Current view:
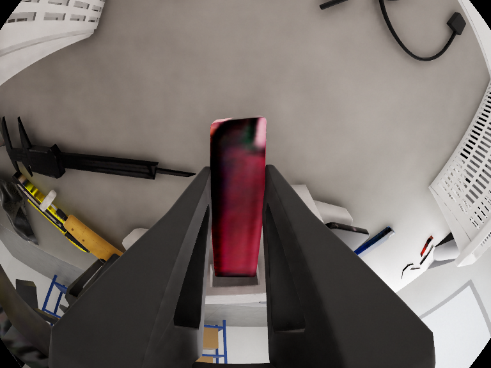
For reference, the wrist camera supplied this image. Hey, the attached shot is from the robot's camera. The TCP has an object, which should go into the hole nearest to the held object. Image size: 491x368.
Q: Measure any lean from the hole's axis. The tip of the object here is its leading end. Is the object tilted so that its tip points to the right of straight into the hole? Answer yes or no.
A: no
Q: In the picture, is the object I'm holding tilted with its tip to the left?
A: Yes
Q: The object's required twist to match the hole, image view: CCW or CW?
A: CCW
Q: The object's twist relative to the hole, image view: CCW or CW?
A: CW
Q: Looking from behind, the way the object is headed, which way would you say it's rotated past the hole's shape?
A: Clockwise.
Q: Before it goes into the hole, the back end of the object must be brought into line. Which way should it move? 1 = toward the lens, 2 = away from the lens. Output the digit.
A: 1
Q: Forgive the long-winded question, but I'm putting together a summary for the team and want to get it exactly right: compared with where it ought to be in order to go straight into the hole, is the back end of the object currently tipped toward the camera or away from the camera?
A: Away
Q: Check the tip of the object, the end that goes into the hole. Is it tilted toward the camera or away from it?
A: Toward the camera
